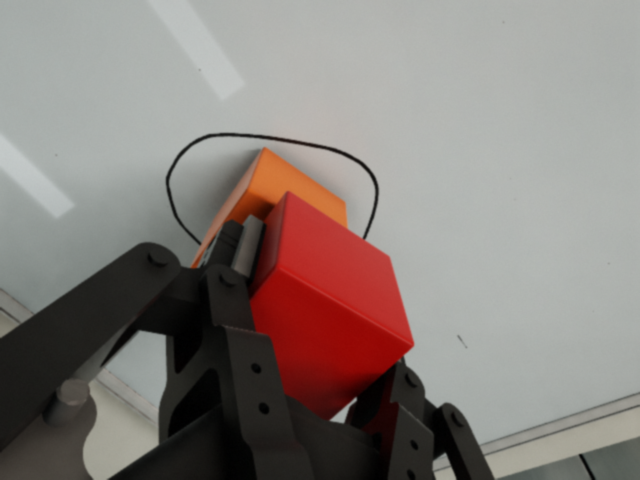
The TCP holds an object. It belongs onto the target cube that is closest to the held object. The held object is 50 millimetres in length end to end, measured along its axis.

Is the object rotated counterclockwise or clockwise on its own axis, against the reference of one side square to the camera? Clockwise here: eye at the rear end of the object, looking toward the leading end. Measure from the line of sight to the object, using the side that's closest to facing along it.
clockwise
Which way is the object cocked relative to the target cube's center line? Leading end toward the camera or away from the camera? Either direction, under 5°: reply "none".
none
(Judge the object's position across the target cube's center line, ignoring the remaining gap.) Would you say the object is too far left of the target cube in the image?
No
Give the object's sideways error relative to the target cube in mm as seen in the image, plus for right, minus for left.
+15.1 mm
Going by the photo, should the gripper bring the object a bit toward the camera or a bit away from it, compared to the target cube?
A bit away from the camera, 4.2 mm.
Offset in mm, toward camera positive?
4.2 mm
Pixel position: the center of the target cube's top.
(267, 265)
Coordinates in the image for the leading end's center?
(304, 267)
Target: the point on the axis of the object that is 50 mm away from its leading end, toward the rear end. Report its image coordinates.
(300, 359)
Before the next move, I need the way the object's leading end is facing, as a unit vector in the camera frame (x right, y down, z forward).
[-0.01, -0.50, 0.86]
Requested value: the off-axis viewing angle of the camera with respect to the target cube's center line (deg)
36°
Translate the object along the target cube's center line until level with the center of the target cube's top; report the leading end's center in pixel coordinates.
(304, 262)
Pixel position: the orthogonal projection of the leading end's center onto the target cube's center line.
(266, 270)
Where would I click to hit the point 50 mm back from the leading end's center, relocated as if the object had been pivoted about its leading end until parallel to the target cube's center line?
(296, 362)
